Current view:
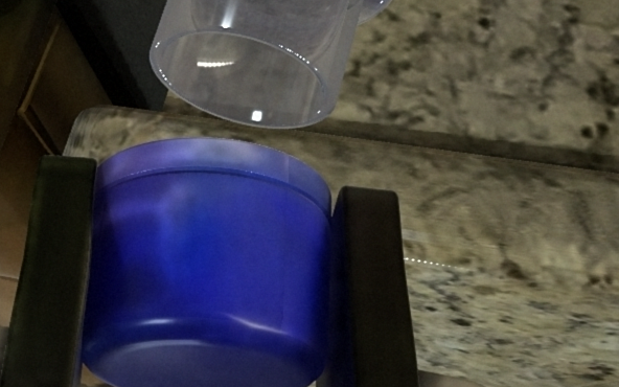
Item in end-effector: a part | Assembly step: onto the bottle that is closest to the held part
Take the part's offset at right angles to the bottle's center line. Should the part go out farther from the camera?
No
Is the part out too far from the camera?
Yes
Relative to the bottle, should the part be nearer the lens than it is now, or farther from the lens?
Nearer
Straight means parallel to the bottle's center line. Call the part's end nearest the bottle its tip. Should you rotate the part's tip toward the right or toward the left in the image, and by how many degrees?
Toward the right, 12°
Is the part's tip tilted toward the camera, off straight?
No.
